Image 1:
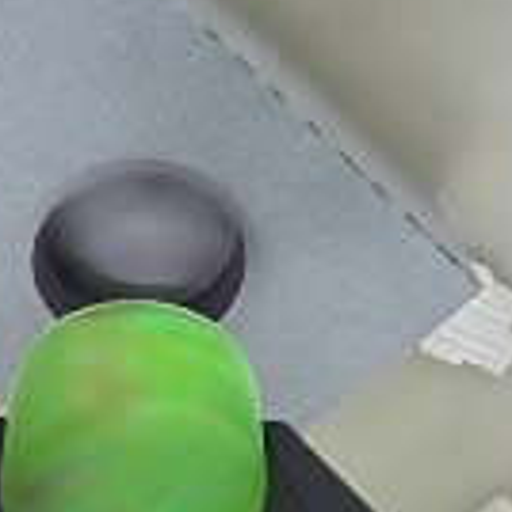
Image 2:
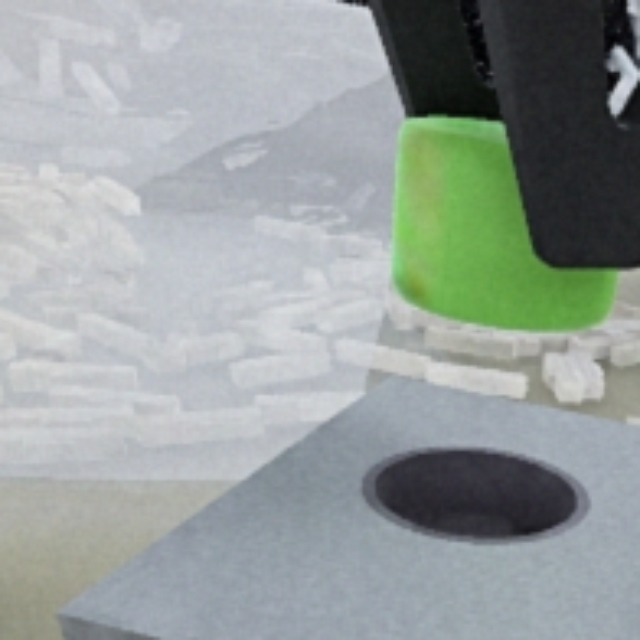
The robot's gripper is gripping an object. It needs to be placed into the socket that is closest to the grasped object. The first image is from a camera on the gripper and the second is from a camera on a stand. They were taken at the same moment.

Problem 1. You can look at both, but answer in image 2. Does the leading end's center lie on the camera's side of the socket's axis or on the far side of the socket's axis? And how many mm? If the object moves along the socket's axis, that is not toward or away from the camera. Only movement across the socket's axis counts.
far side, 0.2 mm
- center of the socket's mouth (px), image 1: (139, 266)
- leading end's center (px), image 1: (133, 395)
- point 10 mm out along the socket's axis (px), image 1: (139, 304)
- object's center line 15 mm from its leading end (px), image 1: (132, 480)
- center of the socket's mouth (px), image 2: (477, 490)
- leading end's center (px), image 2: (503, 300)
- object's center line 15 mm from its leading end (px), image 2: (513, 171)
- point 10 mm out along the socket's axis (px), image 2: (480, 427)
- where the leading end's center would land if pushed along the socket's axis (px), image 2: (491, 491)
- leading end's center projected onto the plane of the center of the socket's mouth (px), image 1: (134, 277)
